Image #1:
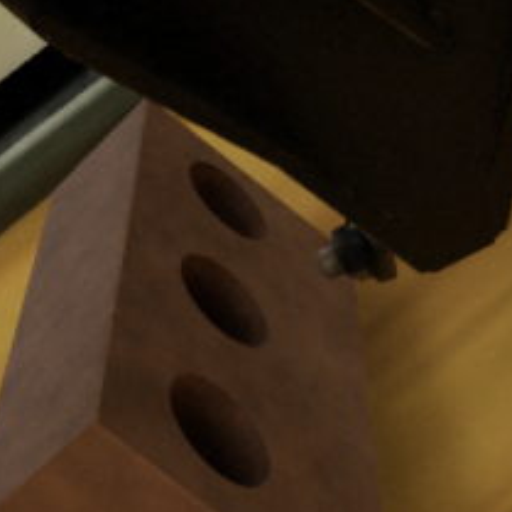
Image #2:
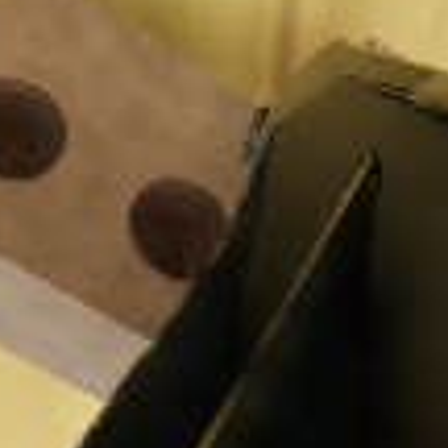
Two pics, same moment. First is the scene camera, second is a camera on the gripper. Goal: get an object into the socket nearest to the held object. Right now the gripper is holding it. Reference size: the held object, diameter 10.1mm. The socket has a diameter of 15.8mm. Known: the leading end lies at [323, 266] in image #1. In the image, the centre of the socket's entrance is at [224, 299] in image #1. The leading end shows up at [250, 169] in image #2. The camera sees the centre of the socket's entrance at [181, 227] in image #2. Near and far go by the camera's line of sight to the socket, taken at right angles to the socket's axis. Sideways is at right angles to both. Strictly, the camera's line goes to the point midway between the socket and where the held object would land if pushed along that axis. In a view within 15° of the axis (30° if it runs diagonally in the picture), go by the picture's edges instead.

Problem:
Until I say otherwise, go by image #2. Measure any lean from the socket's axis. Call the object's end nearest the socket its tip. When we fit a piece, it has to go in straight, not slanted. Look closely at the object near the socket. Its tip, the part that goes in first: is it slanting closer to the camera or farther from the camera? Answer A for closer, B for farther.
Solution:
A
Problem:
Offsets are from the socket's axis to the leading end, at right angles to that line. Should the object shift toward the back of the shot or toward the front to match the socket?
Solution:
Toward the front
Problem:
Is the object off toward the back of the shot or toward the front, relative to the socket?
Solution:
Toward the back
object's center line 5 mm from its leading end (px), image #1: [357, 251]
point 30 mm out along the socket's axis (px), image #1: [383, 160]
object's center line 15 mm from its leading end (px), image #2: [319, 105]
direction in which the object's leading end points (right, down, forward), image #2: [-0.61, 0.60, 0.52]
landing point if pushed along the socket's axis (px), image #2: [205, 210]
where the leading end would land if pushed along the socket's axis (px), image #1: [249, 328]
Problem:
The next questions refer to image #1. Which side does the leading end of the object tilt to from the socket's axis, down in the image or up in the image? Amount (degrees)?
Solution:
15° up
